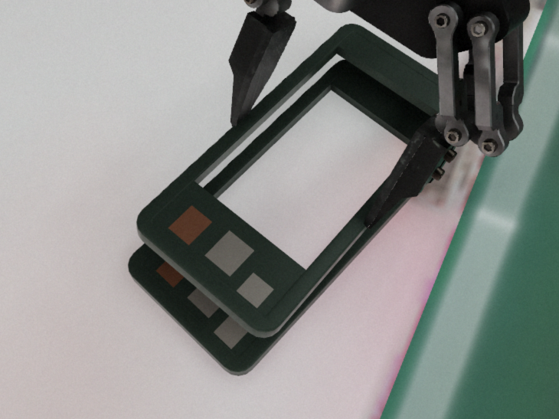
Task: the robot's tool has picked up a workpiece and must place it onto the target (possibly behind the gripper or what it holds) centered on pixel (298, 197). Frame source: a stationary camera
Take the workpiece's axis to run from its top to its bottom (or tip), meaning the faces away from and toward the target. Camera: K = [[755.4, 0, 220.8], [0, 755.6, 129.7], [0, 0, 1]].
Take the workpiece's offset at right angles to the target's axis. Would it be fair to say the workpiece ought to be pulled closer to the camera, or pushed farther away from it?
pulled
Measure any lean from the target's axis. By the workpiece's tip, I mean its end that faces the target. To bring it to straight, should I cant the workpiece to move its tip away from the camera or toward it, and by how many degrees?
Tip away from the camera, 5°
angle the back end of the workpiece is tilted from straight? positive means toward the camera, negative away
-5°
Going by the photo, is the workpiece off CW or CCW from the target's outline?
It's off 3° CCW.
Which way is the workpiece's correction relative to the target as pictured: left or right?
Left
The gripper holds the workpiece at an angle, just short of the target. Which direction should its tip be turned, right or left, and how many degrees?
Right, 7 degrees
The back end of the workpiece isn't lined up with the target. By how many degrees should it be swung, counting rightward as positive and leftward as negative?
-7°
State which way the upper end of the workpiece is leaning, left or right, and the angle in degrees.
Right, 7 degrees
